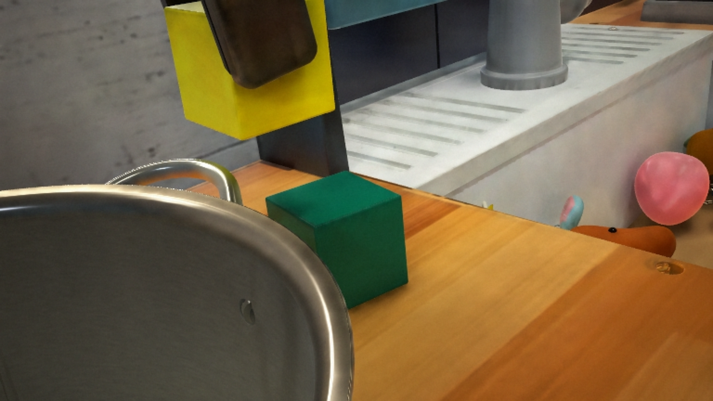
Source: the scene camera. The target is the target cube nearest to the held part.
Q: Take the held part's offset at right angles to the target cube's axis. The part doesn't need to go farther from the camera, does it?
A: Yes, it does.

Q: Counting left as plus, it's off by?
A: 16 mm

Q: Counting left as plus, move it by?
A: -16 mm

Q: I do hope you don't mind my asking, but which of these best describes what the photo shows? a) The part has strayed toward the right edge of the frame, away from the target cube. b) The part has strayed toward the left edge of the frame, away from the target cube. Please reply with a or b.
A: b
